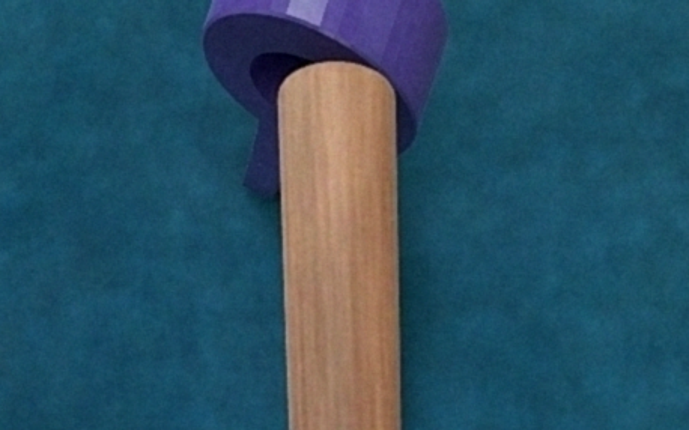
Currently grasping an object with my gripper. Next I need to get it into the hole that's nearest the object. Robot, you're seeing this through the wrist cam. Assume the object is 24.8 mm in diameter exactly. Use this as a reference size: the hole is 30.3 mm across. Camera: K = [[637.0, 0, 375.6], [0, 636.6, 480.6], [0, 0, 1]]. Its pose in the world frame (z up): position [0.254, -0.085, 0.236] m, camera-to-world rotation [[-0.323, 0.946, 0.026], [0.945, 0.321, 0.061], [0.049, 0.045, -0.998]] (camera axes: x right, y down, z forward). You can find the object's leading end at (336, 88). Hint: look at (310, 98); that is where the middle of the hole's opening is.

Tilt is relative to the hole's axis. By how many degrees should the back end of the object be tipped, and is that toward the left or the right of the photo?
20°, toward the left.
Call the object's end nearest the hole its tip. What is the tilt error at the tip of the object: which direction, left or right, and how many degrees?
Left, 20°
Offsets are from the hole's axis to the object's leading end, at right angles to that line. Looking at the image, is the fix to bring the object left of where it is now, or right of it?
The fix is to bring it left.
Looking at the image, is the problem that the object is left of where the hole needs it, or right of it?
It's right of it.
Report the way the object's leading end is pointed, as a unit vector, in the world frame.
[-0.94, -0.35, 0.06]
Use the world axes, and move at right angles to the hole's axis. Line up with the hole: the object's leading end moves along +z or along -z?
-z
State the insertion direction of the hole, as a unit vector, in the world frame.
[-1.00, 0.00, 0.00]
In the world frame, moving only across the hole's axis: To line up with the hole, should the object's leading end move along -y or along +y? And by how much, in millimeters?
-y, 8.4 mm
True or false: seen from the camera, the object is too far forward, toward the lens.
True
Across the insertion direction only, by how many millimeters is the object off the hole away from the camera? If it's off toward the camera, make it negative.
-18.8 mm
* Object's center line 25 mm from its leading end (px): (339, 210)
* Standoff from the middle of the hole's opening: 4.8 mm
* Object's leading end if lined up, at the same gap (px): (304, 117)
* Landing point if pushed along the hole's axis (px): (343, 66)
